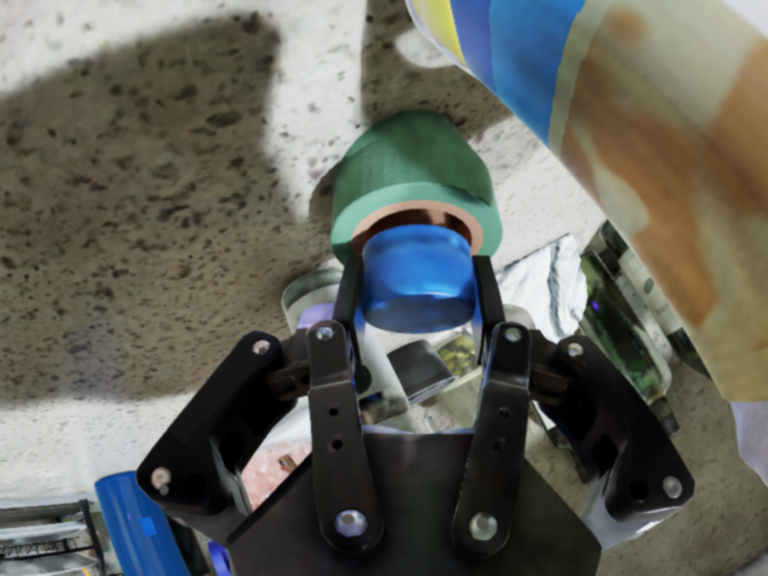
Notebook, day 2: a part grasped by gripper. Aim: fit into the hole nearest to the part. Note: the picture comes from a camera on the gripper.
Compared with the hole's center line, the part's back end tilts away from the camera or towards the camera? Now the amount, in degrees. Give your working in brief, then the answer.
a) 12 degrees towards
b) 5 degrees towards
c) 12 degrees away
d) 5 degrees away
Leading end at [416, 252]
20 mm back along its center line: [418, 300]
If it were straight, that would be at [419, 298]
The difference has a component of 2.5 px away from the camera
At about 1.29 px/mm, that's 2.5 / 1.29 = 1.9 mm
Its back end leans asin(1.9 / 20) = 5° that way, so its leading end points towards the camera
=> d
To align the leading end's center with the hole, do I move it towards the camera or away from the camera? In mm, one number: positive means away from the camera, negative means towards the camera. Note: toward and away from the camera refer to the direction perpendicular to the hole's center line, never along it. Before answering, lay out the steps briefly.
Leading end at [416, 252], hole at [417, 245]
Gap along the axis ≈ 3.1 mm
Pushed straight in, it lands at [415, 245]
Its miss has a component of 0.5 px away from the camera
Scale that way ≈ 1.5 px/mm
Offset = 0.5 / 1.5 = 0.3 mm
=> -0.3
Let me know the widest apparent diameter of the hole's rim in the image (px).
110
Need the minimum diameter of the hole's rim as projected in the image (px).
65
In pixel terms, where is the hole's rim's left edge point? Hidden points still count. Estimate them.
[362, 248]
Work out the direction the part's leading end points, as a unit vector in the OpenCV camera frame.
[0.00, -0.91, 0.41]
